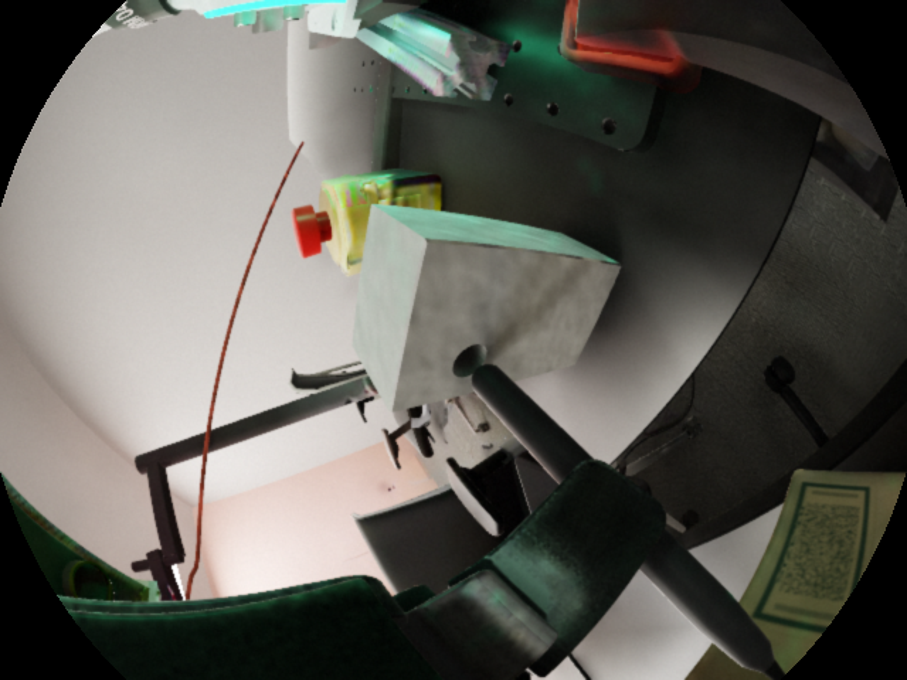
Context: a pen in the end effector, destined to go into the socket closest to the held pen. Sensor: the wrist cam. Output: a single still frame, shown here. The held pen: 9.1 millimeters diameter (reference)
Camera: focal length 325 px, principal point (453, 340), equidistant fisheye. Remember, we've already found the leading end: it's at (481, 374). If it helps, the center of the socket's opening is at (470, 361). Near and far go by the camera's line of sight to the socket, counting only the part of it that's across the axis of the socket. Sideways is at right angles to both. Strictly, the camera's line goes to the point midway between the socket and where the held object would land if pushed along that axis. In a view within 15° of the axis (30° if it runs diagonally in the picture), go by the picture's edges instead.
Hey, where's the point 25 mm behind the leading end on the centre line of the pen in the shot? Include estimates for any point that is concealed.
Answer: (541, 435)
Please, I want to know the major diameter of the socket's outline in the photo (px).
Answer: 41
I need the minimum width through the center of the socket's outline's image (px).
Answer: 24
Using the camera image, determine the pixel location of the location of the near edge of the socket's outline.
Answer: (461, 352)
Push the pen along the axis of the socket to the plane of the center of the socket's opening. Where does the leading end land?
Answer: (476, 368)
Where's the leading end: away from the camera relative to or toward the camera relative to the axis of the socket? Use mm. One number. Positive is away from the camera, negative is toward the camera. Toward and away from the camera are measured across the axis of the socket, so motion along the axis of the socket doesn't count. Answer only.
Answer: 5
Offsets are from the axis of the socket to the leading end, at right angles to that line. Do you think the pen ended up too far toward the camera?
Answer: No
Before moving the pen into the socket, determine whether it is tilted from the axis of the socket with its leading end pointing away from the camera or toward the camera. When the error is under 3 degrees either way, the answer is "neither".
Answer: Away
